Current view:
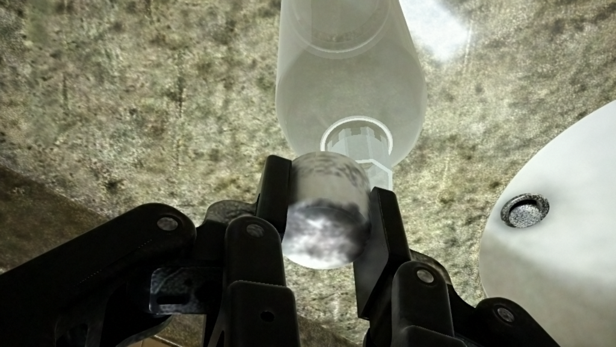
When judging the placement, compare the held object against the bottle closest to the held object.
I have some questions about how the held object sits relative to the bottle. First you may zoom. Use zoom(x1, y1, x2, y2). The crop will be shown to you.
zoom(170, 80, 390, 300)
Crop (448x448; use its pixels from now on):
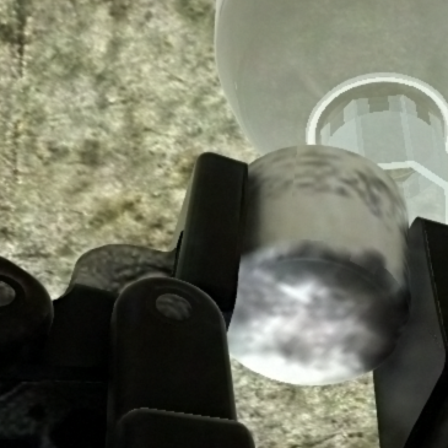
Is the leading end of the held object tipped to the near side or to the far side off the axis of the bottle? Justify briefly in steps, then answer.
If it were straight, the held object would be seen about 42° from end-on
It's seen about 40° from end-on
Its tail end leans 42 - 40 = 2° to the near side, so its leading end points to the far side
=> Far side
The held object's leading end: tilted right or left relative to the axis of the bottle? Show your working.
Leading end at [314, 220]
20 mm back along its center line: [308, 312]
If it were straight, that would be at [319, 316]
The difference has a component of 11.1 px left
At about 7.2 px/mm, that's 11.1 / 7.2 = 1.5 mm
Its tail end leans asin(1.5 / 20) = 4° that way, so its leading end points right
=> Right
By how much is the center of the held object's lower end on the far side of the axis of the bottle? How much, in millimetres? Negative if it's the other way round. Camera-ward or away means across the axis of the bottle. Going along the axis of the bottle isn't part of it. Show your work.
Leading end at [314, 220], bottle at [389, 212]
Gap along the axis ≈ 16.4 mm
Pushed straight on, it lands at [311, 154]
Its miss has a component of 64.5 px to the near side
Scale that way ≈ 4.57 px/mm
Offset = 64.5 / 4.57 = 14.1 mm
=> -14.1
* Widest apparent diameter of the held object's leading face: 187 px
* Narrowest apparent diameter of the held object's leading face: 144 px
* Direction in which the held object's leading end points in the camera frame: [0.07, -0.61, 0.79]
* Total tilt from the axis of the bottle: 5°
